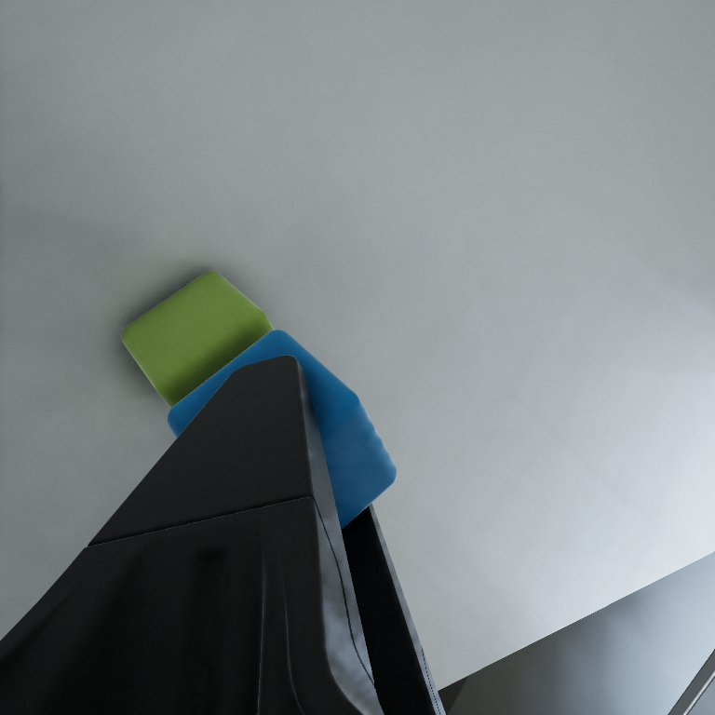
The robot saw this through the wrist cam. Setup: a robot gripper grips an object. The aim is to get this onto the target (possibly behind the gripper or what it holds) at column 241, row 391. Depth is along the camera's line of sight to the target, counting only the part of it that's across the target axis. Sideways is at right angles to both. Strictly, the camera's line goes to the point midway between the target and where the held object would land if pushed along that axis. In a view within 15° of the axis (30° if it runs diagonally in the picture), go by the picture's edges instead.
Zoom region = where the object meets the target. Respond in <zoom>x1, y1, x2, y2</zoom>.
<zoom>50, 220, 390, 560</zoom>
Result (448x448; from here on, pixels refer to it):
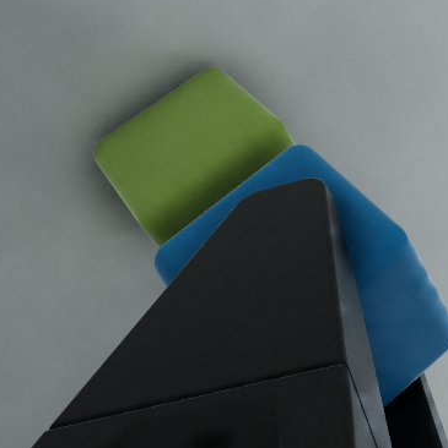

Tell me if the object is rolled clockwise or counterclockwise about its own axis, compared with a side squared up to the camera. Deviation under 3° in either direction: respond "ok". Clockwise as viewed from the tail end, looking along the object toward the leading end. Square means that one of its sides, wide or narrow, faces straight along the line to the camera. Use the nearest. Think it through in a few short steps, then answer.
Across its leading end, its midline runs from (193, 302) to (332, 191)
Square to the camera, that would run from (195, 304) to (331, 189)
So it's rolled about 2° clockwise
=> ok

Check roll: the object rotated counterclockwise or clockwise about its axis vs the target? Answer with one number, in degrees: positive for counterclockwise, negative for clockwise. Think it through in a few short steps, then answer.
Across its leading end, its midline runs from (193, 302) to (332, 191)
Matched to the target, that would run from (191, 301) to (333, 193)
So it's rolled about 2° counterclockwise
=> +2

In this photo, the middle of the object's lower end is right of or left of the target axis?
left

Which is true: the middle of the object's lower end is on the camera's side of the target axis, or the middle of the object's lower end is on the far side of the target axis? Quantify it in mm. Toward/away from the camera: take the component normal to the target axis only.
5.5 mm to the camera's side

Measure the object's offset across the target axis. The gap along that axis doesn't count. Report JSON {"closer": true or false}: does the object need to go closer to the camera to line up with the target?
{"closer": false}

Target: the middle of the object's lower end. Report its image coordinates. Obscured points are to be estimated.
(264, 245)

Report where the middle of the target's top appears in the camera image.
(252, 225)

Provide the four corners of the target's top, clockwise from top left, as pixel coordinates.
(143, 224), (282, 123), (341, 226), (224, 318)

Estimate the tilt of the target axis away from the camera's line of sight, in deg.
42

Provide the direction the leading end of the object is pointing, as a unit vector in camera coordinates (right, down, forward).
[-0.57, -0.47, 0.67]

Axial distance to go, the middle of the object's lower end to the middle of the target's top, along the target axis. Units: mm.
11.2 mm

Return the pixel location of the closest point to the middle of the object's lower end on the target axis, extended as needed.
(285, 262)

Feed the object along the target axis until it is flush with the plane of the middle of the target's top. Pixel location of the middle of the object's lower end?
(231, 208)
